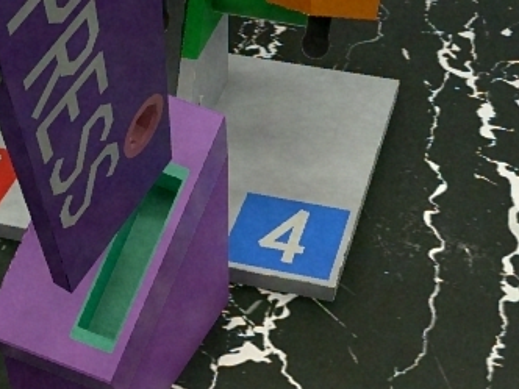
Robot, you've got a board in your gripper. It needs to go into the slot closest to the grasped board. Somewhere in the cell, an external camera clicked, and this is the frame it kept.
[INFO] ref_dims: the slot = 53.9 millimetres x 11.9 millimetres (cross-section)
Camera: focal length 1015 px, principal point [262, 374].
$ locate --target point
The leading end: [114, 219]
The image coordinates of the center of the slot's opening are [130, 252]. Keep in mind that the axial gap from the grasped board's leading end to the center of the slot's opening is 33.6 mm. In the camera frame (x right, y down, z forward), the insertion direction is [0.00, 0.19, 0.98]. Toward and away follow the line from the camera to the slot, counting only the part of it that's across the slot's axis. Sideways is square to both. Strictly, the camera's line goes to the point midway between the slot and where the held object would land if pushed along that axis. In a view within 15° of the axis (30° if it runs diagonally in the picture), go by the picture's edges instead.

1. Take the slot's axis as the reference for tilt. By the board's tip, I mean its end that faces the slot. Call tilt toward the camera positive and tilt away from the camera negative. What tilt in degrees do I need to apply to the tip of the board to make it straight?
-6°
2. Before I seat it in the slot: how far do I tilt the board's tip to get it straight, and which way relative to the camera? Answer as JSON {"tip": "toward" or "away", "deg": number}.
{"tip": "away", "deg": 6}
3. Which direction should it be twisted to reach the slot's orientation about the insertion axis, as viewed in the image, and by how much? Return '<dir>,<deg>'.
counterclockwise,10
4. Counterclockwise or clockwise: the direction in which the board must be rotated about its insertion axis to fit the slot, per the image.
counterclockwise
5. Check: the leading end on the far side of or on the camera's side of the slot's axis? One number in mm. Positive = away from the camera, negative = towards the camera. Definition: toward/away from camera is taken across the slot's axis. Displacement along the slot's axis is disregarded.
-1.6
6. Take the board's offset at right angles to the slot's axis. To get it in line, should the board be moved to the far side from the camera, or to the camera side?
To the far side from the camera, 1.6 mm.
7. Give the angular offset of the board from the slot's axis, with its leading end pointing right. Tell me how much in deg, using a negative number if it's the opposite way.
-5
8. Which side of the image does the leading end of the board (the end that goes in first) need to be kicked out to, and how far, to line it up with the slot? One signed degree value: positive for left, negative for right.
-5°
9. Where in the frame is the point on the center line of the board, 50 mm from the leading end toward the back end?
[94, 111]
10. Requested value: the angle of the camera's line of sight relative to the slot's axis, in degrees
19°
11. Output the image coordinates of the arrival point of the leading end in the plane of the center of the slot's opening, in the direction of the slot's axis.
[130, 257]
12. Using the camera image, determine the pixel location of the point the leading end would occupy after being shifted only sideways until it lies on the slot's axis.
[115, 212]
